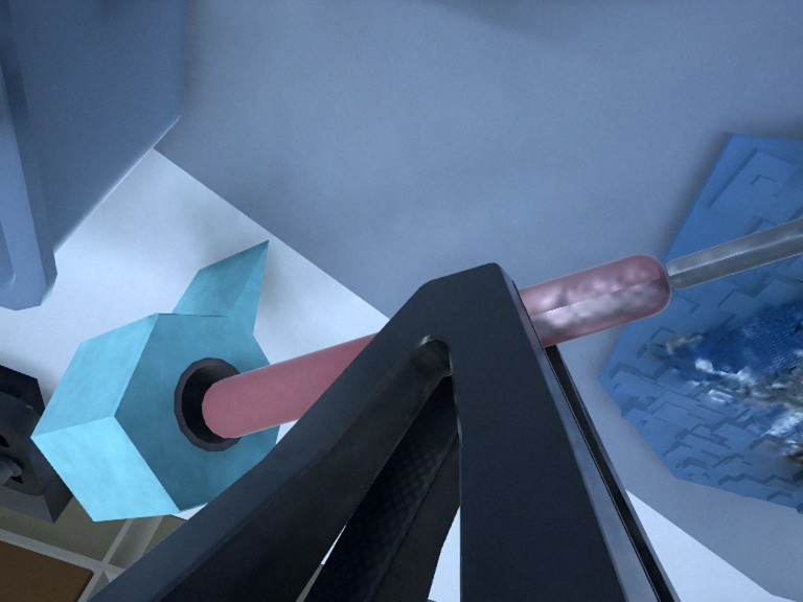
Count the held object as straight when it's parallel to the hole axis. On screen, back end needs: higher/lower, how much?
Lower, 3.1°

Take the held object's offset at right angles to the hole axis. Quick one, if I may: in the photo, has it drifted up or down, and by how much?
Down, 2 mm
